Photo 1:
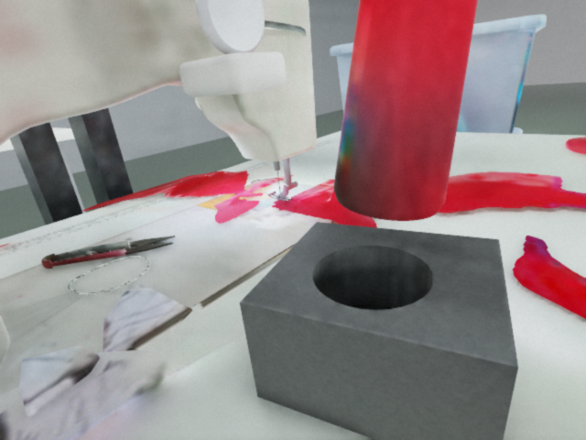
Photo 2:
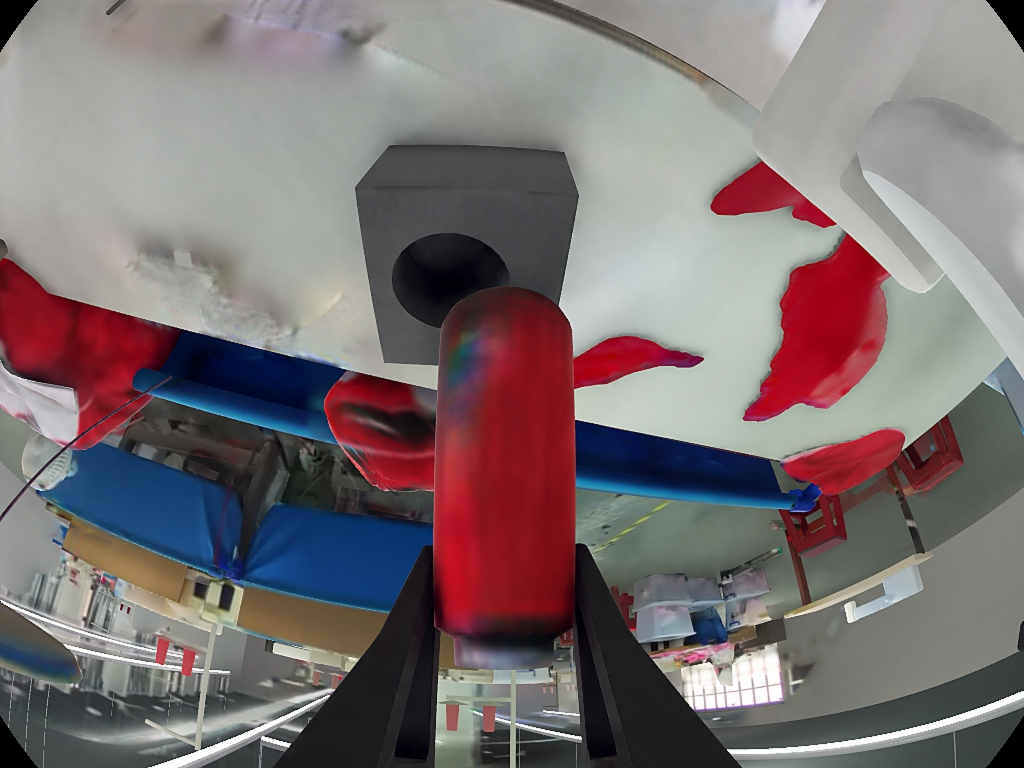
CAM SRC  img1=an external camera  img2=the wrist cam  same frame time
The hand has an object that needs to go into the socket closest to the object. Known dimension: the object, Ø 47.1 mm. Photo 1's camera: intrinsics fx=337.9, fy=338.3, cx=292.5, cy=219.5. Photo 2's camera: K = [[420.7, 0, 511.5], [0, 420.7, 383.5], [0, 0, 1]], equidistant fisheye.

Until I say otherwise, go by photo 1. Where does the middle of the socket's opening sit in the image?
(370, 272)
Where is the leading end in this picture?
(386, 199)
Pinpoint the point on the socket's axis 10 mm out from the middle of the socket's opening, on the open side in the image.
(370, 251)
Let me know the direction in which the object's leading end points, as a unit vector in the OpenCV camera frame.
[-0.02, 0.90, 0.43]
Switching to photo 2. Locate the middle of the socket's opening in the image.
(450, 285)
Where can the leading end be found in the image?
(506, 330)
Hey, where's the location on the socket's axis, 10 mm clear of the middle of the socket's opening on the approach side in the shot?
(447, 300)
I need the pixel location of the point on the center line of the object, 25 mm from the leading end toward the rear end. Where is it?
(505, 388)
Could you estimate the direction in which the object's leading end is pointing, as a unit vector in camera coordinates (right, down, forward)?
[0.00, -0.83, 0.55]
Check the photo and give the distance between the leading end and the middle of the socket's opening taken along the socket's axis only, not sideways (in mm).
24.2 mm
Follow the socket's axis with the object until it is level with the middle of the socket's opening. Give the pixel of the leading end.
(507, 291)
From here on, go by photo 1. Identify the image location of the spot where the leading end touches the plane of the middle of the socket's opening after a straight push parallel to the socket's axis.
(385, 247)
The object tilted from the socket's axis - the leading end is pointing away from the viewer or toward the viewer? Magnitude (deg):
away, 0.9 deg
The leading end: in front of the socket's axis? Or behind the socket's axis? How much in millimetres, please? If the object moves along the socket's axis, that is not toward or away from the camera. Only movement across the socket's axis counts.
behind, 22.3 mm
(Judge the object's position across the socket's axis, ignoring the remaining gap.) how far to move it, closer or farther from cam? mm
closer, 22.3 mm
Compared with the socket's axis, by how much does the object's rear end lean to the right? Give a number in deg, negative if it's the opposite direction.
7.2
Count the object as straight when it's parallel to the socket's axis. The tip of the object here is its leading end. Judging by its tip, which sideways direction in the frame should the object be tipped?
Right
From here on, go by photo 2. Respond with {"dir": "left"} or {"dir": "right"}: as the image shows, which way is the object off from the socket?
{"dir": "right"}
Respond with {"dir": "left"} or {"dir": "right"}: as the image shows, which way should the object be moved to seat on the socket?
{"dir": "left"}
